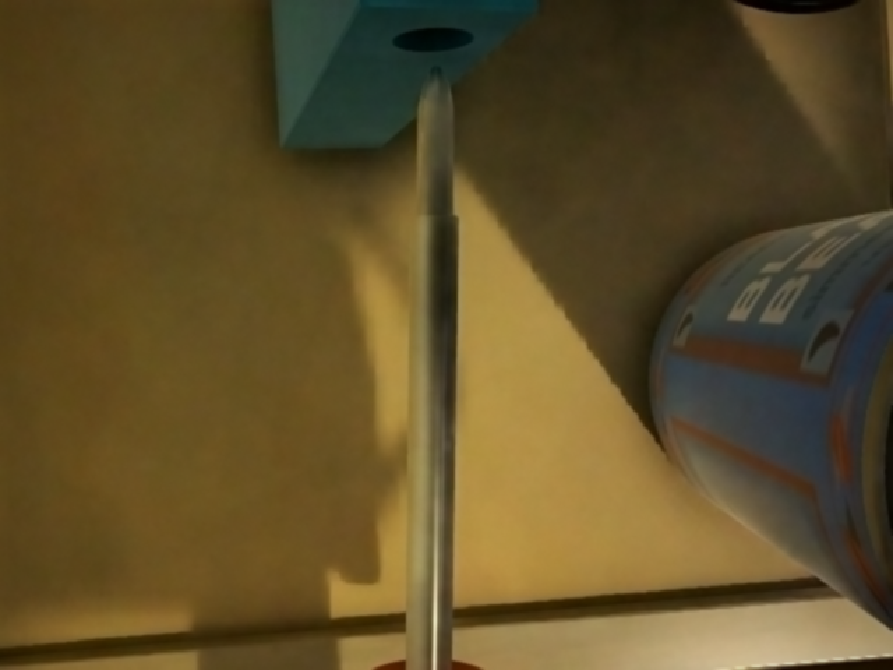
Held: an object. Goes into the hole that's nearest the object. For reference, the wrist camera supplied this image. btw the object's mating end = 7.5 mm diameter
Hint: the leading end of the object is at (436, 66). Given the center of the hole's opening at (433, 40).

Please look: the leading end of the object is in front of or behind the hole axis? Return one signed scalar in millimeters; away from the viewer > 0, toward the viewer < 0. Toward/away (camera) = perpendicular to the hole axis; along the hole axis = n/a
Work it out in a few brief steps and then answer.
Leading end at (436, 66), hole at (433, 40)
Gap along the axis ≈ 2.7 mm
Pushed straight in, it lands at (435, 48)
Its miss has a component of 8.7 px away from the viewer
Scale that way ≈ 1.93 px/mm
Offset = 8.7 / 1.93 = 4.5 mm
=> 4.5
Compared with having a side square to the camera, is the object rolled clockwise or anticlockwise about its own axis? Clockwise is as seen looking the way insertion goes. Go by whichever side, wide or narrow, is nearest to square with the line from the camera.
clockwise
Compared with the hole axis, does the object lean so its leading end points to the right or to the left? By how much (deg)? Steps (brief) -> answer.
Leading end at (436, 66)
50 mm back along its center line: (432, 397)
If it were straight, that would be at (454, 400)
The difference has a component of 22.1 px to the left
At about 6.52 px/mm, that's 22.1 / 6.52 = 3.4 mm
Its rear end leans asin(3.4 / 50) = 4° that way, so its leading end points to the right
=> right, 4°
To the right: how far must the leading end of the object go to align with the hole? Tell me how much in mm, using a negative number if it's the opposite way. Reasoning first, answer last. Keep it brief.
Leading end at (436, 66), hole at (433, 40)
Gap along the axis ≈ 2.7 mm
Pushed straight in, it lands at (435, 48)
Its miss has a component of 1.6 px to the right
Scale that way ≈ 6.82 px/mm
Offset = 1.6 / 6.82 = 0.2 mm
=> -0.2
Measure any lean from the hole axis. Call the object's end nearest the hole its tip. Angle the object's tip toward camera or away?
away
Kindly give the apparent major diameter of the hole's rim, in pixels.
82 px
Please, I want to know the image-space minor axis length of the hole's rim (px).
24 px
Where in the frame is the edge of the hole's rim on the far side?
(433, 51)
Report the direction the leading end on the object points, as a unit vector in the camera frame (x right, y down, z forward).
[0.01, -0.99, -0.11]
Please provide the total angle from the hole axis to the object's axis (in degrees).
6°
